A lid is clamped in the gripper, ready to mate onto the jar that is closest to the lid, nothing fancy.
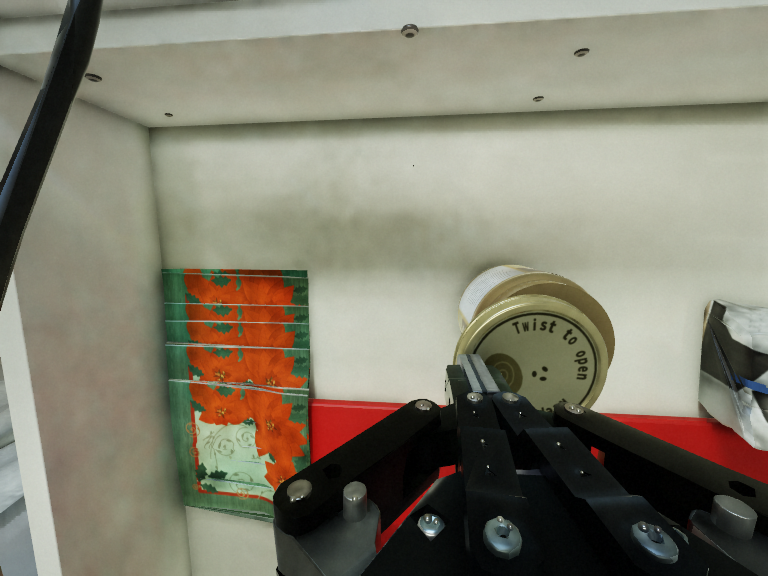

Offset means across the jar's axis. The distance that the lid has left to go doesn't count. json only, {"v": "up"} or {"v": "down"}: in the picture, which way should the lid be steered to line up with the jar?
{"v": "up"}
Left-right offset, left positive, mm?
12.9 mm
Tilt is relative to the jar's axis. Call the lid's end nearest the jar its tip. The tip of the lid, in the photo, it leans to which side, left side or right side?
left
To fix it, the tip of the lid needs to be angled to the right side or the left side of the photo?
It needs to be angled to the right side.
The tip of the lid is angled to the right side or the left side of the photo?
It is angled to the left side.
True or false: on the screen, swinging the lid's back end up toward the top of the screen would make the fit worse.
False
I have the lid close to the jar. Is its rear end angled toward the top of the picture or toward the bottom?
Bottom
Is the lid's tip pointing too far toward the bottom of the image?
No
